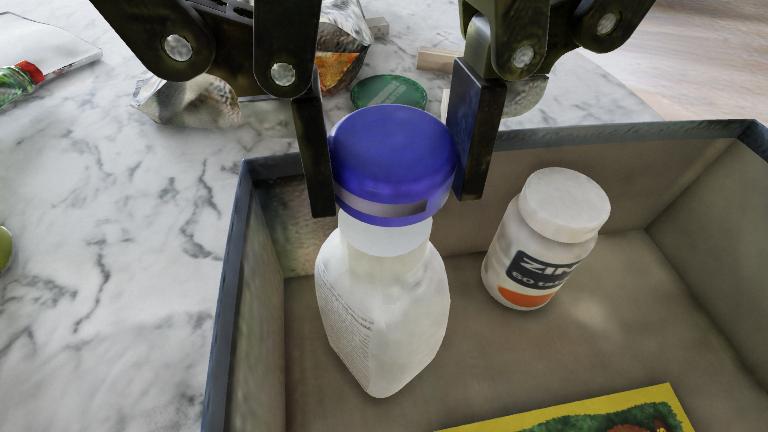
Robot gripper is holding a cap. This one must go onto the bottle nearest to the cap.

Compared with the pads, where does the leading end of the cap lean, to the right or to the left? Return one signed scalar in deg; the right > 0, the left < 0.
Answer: -1

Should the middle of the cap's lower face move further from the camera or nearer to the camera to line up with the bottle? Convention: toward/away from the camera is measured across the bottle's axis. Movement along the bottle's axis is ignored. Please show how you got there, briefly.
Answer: Leading end at (390, 180), bottle at (385, 217)
Gap along the axis ≈ 24.0 mm
Pushed straight on, it lands at (387, 224)
Its miss has a component of 7.4 px nearer to the camera
Scale that way ≈ 2.06 px/mm
Offset = 7.4 / 2.06 = 3.6 mm
So: Further

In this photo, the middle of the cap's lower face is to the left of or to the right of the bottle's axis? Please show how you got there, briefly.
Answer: Leading end at (390, 180), bottle at (385, 217)
Gap along the axis ≈ 24.0 mm
Pushed straight on, it lands at (387, 224)
Its miss has a component of 2.4 px to the right
Scale that way ≈ 2.62 px/mm
Offset = 2.4 / 2.62 = 0.9 mm
So: Right
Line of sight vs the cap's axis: 43 degrees
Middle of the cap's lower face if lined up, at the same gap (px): (387, 172)
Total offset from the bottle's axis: 3.7 mm
